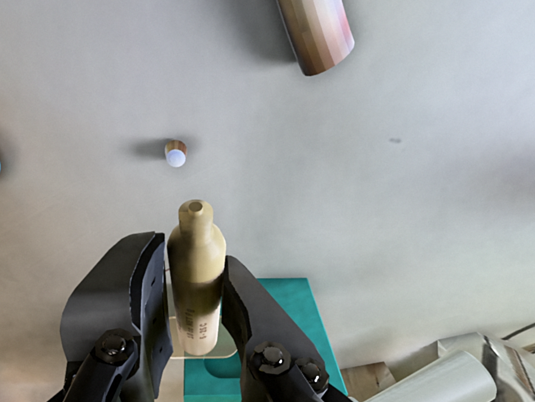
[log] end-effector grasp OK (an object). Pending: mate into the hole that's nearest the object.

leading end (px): (197, 337)
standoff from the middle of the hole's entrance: 12.7 mm
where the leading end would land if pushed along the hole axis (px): (197, 352)

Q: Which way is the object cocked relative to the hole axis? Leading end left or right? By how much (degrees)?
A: left, 1°
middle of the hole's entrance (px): (245, 356)

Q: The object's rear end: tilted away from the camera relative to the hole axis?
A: no

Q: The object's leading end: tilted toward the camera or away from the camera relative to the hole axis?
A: away
